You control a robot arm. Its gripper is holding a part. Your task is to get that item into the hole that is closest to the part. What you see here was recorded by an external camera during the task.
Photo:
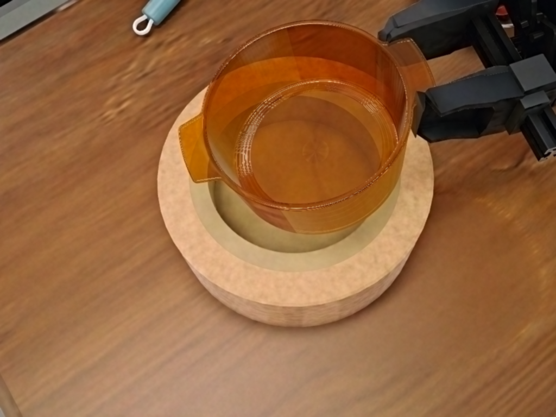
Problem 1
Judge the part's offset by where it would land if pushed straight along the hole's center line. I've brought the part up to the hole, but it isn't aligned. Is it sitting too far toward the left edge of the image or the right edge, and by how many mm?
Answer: The right edge, 10 mm
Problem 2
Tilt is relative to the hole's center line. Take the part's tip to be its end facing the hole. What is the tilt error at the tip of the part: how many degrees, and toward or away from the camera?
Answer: 2° away from the camera
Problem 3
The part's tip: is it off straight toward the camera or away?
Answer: Away, by 2°.
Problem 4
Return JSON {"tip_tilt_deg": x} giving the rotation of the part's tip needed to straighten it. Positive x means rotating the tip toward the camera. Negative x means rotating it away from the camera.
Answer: {"tip_tilt_deg": 2}
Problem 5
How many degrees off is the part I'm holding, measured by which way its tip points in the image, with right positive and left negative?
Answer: 8°
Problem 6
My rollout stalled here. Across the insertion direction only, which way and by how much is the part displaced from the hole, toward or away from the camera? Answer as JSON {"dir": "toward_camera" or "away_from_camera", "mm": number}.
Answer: {"dir": "away_from_camera", "mm": 1}
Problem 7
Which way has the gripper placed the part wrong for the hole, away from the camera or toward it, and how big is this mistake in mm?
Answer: Away from the camera, 1 mm.
